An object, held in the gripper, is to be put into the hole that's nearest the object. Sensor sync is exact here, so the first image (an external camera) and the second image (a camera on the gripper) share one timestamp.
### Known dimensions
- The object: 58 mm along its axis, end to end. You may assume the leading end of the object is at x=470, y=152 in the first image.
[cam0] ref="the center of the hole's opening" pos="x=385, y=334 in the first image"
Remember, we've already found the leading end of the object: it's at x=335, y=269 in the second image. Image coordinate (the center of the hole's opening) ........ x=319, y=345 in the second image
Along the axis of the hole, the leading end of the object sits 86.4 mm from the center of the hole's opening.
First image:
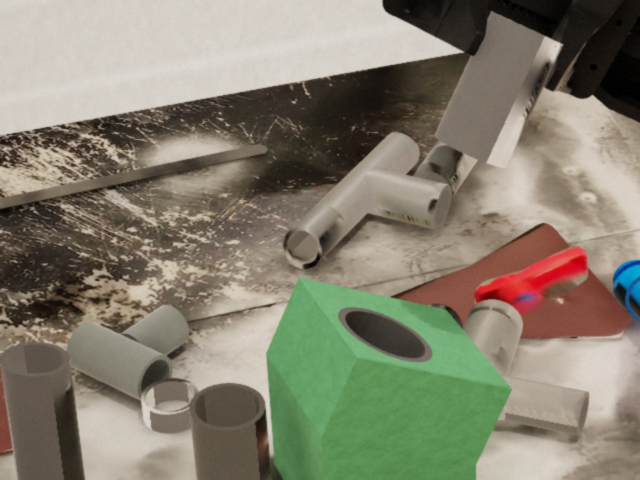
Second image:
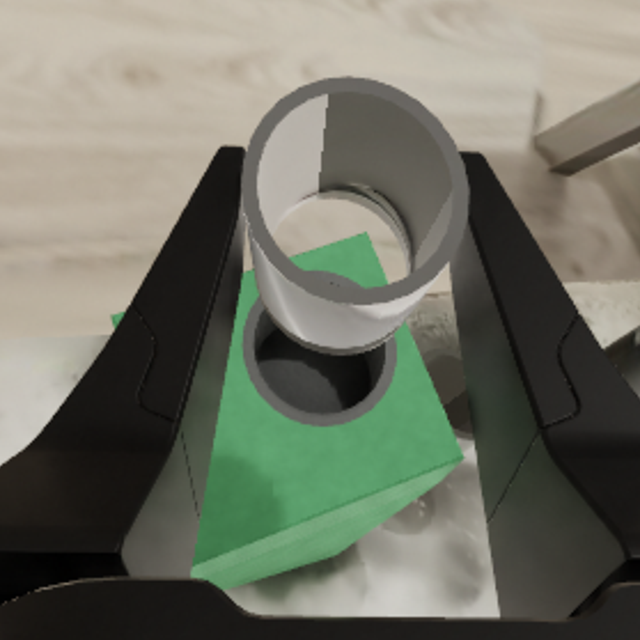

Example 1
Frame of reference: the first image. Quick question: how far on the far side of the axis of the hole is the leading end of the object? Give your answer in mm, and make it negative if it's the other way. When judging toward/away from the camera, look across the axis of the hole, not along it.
11.1
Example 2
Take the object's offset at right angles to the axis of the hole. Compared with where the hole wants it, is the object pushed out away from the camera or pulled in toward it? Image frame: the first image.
Pushed out
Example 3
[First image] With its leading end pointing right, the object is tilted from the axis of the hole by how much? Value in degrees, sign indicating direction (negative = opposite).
0
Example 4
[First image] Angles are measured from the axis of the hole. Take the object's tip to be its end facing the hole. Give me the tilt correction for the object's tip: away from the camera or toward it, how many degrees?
Away from the camera, 10°
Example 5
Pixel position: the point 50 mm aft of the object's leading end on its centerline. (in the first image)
x=519, y=44
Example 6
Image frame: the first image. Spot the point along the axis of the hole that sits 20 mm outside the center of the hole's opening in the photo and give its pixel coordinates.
x=403, y=294
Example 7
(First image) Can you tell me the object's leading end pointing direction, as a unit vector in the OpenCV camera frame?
[-0.41, 0.90, 0.15]
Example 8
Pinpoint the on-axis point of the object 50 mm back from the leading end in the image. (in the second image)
x=351, y=201
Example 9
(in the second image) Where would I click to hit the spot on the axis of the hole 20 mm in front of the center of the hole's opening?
x=324, y=323
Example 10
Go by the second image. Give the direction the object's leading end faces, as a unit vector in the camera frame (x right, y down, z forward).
[-0.05, 0.30, 0.95]
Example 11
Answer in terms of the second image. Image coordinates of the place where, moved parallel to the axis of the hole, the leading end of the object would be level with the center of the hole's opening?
x=308, y=382
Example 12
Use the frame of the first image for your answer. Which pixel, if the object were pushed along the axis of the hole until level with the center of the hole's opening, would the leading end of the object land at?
x=391, y=327
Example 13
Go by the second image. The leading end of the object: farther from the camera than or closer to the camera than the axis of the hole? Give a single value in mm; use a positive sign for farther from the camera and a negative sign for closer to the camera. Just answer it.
-11.1
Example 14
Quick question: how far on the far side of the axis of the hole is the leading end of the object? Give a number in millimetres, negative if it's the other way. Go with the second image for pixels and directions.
-11.1
